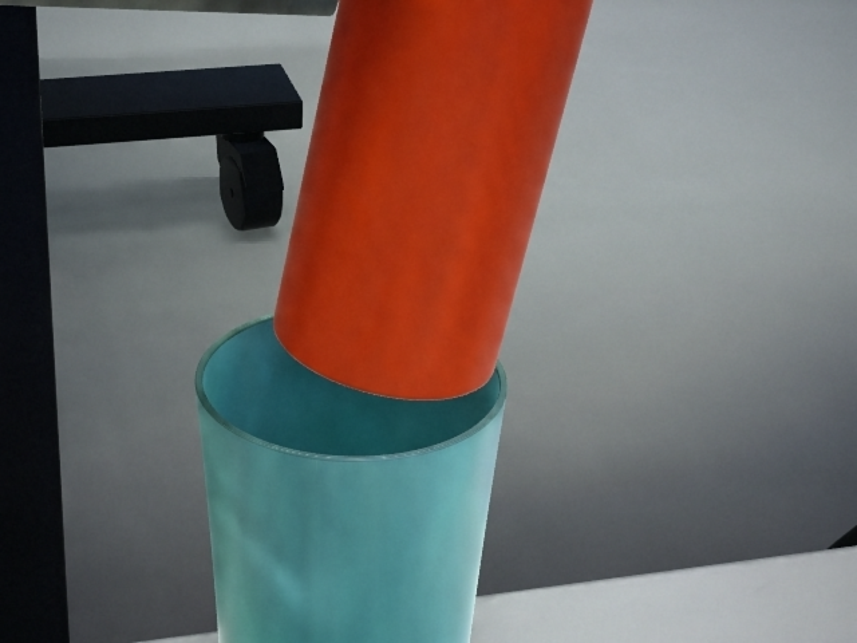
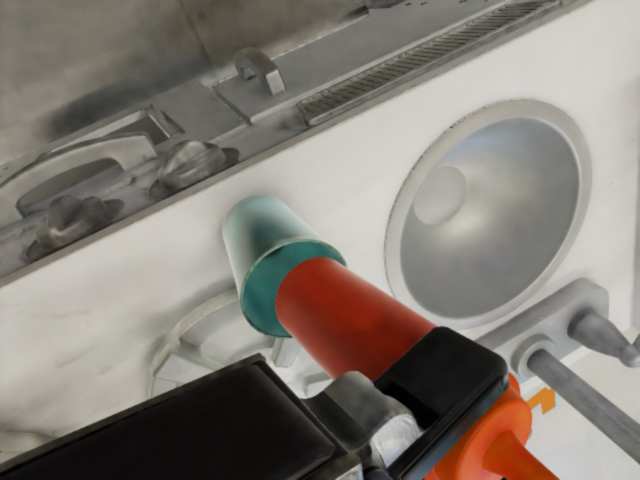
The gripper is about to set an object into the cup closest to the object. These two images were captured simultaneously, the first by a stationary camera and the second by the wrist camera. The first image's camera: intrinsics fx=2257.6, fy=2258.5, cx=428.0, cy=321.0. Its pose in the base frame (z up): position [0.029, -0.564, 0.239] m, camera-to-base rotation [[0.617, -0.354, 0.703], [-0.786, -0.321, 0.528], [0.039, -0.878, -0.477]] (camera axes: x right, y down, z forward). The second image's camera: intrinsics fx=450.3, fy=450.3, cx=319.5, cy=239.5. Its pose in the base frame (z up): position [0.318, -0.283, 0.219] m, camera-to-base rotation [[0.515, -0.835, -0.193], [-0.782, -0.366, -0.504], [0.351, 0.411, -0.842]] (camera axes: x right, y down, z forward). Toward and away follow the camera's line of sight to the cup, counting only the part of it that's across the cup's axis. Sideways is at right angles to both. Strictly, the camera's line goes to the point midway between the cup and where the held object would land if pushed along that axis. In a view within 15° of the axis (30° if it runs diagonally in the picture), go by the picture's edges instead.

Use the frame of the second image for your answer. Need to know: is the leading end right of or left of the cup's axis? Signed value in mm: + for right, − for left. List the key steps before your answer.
Leading end at (312, 295), cup at (297, 291)
Gap along the axis ≈ 5.4 mm
Pushed straight in, it lands at (307, 288)
Its miss has a component of 10.4 px right
Scale that way ≈ 2.42 px/mm
Offset = 10.4 / 2.42 = 4.3 mm
Answer: +4.3
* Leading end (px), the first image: (383, 347)
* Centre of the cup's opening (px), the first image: (351, 377)
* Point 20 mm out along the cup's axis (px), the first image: (354, 259)
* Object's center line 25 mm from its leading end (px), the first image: (419, 196)
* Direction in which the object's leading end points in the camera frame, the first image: [-0.22, 0.88, 0.42]
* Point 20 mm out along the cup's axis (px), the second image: (313, 318)
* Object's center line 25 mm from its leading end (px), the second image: (346, 323)
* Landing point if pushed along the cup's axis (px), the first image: (382, 378)
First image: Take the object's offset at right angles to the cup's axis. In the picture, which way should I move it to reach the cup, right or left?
left
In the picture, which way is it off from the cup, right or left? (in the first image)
right
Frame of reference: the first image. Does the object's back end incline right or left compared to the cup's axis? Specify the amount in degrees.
10° right
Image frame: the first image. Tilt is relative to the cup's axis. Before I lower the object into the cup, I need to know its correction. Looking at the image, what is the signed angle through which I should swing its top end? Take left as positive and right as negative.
10°
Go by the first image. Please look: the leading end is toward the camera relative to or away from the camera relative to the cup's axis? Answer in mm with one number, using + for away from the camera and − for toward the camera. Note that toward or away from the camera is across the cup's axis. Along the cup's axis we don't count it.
-0.1
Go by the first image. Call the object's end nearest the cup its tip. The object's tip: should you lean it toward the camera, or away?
away
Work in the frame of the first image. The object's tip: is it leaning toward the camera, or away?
toward
